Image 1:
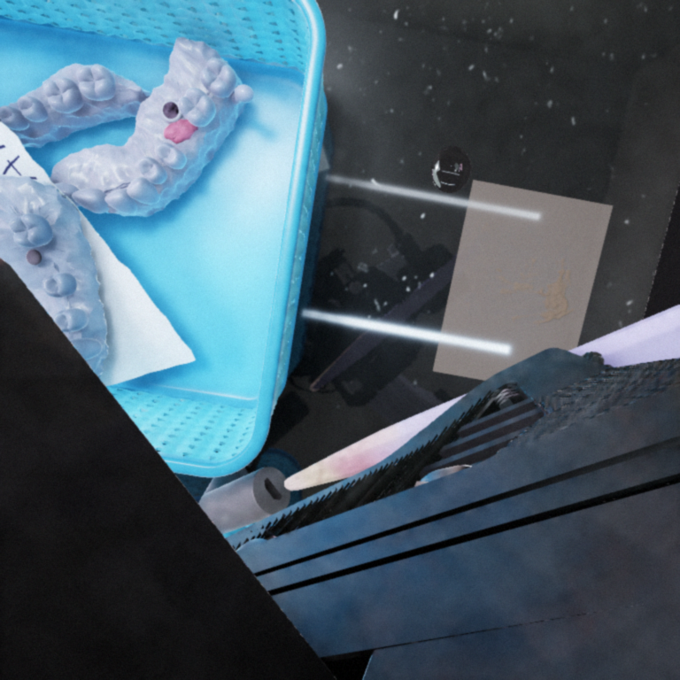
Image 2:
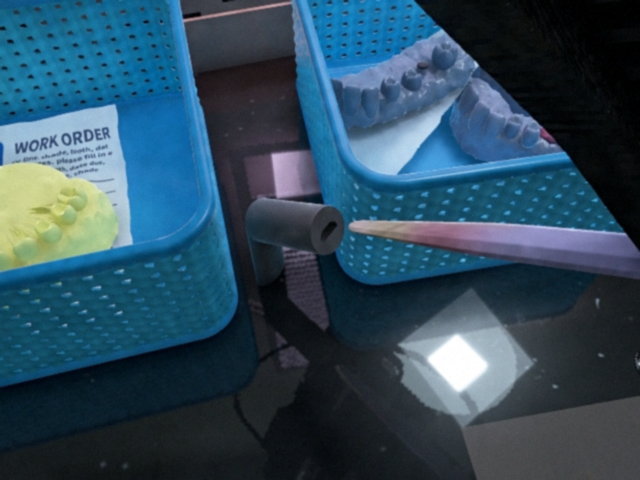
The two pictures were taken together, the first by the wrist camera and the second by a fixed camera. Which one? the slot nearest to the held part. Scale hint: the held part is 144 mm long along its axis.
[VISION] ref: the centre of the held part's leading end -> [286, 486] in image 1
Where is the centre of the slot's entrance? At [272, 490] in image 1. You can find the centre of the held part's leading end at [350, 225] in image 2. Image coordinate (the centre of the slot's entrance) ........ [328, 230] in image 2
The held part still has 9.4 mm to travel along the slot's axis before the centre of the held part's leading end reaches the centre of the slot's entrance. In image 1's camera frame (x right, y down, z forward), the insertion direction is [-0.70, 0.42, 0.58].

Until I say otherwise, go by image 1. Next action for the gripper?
Shift the held part 1 mm toward the top of the picture and 3 mm to the far side. Then slide it straight in.
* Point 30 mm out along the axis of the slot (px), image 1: [342, 461]
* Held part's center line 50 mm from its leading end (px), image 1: [422, 434]
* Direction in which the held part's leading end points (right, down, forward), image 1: [-0.68, 0.41, 0.61]
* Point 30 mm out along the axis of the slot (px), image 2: [416, 244]
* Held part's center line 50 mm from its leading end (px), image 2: [534, 245]
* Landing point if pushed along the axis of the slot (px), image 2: [325, 221]
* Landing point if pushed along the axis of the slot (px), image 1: [265, 494]
